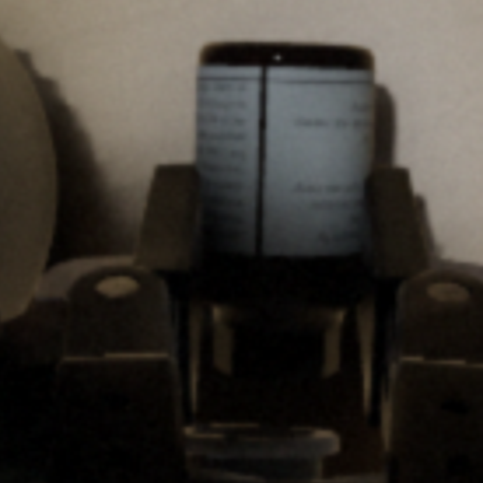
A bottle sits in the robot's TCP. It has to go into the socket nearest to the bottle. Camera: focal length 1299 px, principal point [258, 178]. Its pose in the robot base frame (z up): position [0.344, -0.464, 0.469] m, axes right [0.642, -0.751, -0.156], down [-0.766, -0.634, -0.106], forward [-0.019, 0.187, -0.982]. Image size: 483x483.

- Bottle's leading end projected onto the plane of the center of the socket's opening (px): [275, 432]
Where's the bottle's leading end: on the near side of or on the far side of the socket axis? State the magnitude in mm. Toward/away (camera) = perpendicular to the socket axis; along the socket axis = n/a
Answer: Can't tell exactly from this view: probably between 11.0 mm to the near side and 15.0 mm to the far side. I'd look again from closer, or from another side.
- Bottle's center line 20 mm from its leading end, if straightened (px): [279, 232]
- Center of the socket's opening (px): [253, 431]
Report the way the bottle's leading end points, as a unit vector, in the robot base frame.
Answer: [-0.78, -0.60, -0.17]
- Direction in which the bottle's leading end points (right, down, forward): [-0.03, 1.00, 0.07]
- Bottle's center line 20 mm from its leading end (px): [280, 232]
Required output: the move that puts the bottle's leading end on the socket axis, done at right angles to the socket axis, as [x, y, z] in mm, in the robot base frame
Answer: [-1.9, 2.4, 0.8]
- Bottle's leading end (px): [276, 368]
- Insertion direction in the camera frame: [-0.02, 0.99, -0.11]
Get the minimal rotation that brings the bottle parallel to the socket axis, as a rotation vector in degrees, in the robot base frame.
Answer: [-7, 8, 2]
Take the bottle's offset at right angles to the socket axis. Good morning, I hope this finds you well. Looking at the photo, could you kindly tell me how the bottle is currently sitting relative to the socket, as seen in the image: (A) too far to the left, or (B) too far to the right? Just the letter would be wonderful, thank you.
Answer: B
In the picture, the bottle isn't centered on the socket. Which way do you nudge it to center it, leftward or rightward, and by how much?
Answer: Leftward, 3.1 mm
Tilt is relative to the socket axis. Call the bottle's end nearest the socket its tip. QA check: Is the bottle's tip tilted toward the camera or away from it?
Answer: The tip is tilted 11° away from the camera.
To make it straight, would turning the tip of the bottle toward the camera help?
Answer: Yes
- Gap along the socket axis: 9.2 mm
